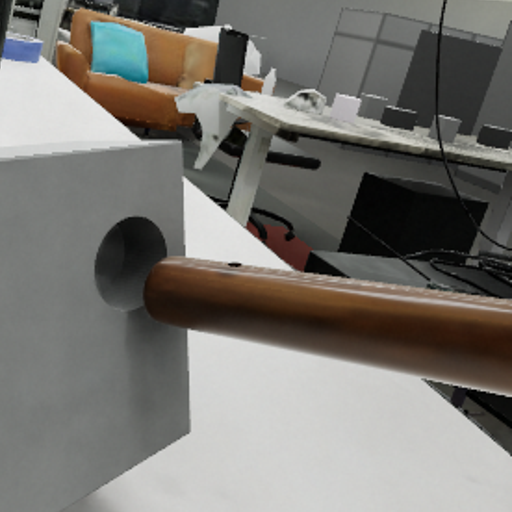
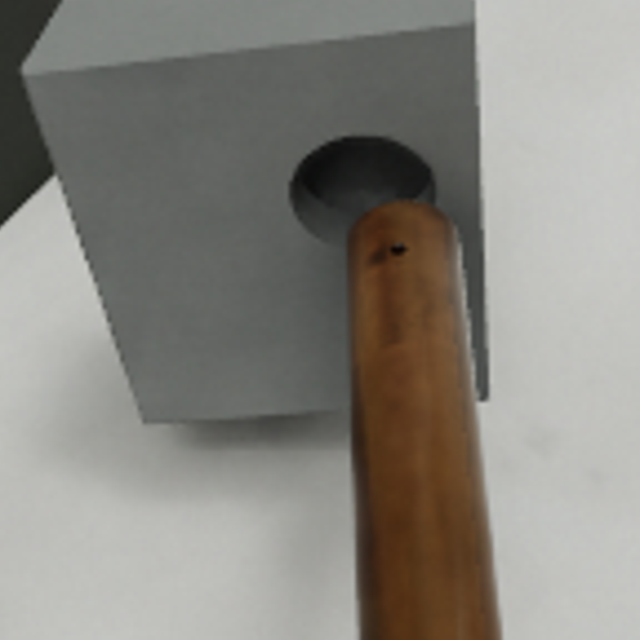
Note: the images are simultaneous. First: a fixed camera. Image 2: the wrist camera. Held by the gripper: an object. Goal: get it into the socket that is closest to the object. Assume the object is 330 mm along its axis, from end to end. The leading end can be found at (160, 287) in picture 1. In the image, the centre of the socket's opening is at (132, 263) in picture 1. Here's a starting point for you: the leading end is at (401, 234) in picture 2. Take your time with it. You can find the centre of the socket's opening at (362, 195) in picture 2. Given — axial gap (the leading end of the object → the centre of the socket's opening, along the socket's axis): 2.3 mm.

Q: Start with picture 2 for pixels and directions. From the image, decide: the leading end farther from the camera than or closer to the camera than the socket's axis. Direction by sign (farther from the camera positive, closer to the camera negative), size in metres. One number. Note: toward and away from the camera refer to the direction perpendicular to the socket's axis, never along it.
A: 0.004
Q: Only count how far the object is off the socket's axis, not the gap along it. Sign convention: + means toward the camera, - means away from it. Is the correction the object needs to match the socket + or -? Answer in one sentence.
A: The correction is +.
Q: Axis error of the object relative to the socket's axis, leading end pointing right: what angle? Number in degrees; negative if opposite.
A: -3
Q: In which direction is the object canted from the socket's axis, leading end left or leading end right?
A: Left
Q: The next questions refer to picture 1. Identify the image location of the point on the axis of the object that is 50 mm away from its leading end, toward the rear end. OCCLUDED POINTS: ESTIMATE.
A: (466, 341)
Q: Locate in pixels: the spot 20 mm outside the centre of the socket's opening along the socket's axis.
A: (228, 279)
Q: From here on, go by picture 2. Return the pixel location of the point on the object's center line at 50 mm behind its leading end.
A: (416, 452)
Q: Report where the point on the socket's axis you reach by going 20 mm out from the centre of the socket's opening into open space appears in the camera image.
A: (356, 269)
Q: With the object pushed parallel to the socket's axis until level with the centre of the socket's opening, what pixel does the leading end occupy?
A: (401, 226)
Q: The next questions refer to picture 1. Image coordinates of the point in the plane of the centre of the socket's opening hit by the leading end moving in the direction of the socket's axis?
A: (150, 285)
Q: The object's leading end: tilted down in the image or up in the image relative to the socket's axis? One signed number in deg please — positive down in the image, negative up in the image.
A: 1
